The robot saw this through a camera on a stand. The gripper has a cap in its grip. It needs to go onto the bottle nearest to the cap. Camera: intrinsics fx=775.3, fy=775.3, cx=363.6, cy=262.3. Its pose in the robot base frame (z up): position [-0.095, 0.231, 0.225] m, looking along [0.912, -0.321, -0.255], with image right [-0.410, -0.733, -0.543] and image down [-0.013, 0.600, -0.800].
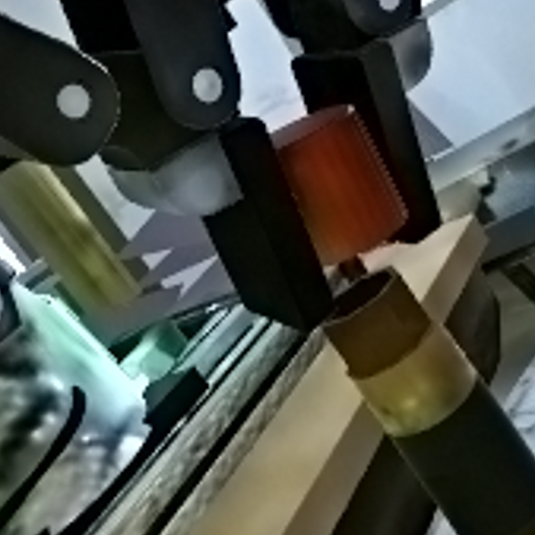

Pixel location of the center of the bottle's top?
(356, 296)
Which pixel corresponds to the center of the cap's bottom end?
(346, 238)
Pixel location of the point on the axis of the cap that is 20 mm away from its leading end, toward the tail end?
(300, 136)
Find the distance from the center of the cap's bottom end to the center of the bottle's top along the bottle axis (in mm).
11 mm
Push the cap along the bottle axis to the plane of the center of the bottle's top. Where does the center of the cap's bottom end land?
(379, 287)
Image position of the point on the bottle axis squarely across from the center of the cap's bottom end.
(323, 249)
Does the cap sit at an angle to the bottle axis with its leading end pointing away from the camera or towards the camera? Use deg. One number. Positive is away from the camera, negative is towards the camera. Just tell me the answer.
+5
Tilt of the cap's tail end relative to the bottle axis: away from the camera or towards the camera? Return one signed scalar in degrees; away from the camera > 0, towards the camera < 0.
-5
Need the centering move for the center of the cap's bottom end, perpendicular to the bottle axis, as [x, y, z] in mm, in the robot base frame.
[5.2, 3.0, 0.0]
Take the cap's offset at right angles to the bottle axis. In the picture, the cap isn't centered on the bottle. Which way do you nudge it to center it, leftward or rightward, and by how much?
Leftward, 5 mm
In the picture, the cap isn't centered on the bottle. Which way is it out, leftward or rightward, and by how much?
Rightward, 5 mm
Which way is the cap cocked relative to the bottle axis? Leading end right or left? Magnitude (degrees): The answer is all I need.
Left, 9 degrees
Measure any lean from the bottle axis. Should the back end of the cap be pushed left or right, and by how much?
Left, 9°
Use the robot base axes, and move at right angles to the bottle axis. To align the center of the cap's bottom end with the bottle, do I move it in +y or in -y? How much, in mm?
+y, 3 mm
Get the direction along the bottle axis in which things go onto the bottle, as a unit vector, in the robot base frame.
[0.00, 0.00, -1.00]
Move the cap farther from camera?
Yes
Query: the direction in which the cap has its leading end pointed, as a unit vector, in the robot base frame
[0.13, 0.13, -0.98]
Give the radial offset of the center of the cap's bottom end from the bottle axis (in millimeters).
6 mm
